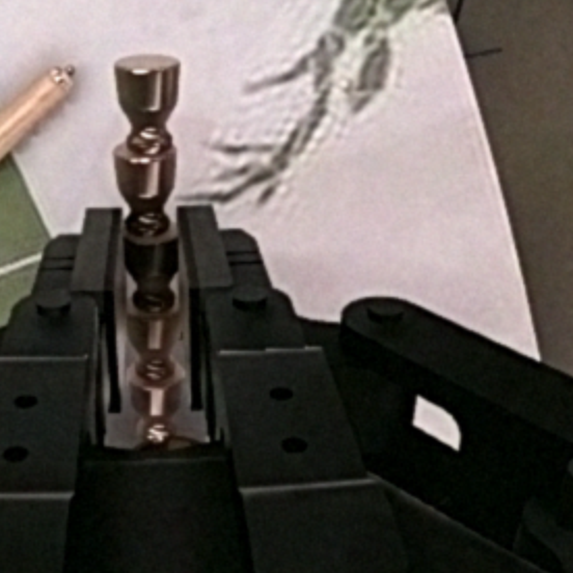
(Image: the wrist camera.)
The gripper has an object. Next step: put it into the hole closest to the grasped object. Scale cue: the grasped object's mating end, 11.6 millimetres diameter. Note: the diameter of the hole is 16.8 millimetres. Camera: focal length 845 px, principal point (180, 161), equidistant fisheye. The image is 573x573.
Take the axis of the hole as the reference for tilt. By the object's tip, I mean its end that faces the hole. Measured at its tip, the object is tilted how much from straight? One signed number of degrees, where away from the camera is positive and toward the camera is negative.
+3°
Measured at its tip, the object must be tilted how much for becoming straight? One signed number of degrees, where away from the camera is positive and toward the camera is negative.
-3°
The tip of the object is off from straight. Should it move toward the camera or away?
toward
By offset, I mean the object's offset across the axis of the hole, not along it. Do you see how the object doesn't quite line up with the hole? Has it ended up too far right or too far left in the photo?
It's ended up too far left.
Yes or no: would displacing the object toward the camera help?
Yes
